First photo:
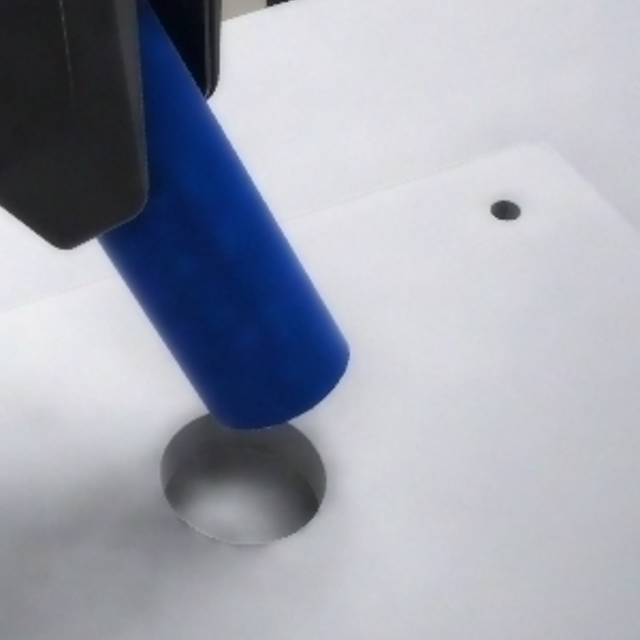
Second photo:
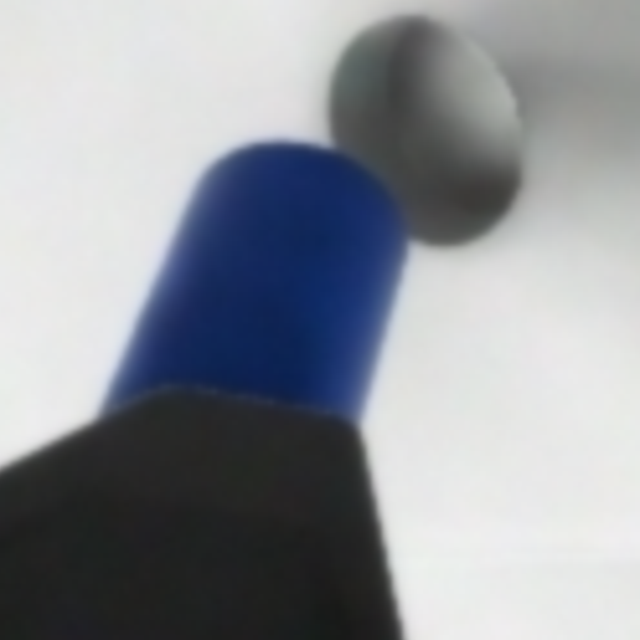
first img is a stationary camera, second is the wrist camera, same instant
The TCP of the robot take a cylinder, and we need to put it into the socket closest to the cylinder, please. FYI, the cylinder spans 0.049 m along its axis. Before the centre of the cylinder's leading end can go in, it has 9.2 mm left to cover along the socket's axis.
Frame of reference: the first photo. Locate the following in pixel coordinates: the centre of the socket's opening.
(241, 473)

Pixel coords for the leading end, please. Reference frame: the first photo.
(278, 378)

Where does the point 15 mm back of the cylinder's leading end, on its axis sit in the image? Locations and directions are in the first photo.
(212, 272)

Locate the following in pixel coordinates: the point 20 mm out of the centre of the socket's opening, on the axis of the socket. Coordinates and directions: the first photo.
(247, 357)

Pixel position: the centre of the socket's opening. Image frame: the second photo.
(421, 132)

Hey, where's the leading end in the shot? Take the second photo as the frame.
(297, 230)

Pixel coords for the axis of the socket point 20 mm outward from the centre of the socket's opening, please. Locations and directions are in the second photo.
(239, 211)

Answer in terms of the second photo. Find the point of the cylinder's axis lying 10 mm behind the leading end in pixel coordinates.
(267, 317)

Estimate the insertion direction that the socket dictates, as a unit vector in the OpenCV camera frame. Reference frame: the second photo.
[0.61, -0.26, 0.75]

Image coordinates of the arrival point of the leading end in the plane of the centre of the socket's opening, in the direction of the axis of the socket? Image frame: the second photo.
(377, 194)

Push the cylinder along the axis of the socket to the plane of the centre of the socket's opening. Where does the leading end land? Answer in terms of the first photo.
(274, 430)

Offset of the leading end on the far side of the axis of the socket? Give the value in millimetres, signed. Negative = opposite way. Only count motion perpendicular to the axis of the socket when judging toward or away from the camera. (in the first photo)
6.1

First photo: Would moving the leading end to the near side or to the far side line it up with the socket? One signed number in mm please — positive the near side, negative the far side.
6.1

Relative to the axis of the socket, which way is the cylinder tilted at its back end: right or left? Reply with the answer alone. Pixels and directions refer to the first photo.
Left

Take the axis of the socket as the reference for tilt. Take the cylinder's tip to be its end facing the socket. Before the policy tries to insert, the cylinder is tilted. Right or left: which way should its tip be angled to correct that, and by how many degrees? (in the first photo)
Left, 28 degrees

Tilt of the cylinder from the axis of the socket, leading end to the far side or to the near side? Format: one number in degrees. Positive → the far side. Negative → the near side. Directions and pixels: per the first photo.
-12

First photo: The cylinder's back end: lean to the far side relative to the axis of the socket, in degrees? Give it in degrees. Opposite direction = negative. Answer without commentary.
12
